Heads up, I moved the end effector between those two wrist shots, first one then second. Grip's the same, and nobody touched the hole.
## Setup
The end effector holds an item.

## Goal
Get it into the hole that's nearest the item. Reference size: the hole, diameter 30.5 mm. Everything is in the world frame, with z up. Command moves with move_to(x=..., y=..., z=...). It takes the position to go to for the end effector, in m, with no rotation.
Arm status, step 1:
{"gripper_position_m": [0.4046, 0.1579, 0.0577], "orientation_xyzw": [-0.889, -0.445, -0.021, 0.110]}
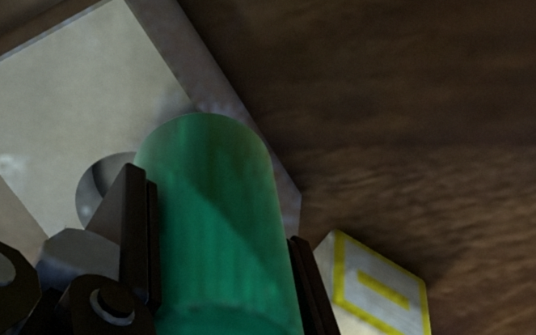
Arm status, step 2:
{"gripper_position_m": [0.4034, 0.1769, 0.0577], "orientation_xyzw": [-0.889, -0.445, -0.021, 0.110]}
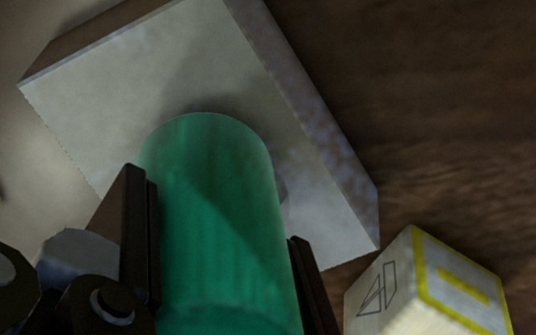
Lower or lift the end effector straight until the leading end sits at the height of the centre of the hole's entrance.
move_to(x=0.4034, y=0.1769, z=0.0501)

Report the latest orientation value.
[-0.889, -0.445, -0.021, 0.110]

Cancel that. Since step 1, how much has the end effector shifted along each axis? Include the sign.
[-0.0012, 0.0190, 0.0000]
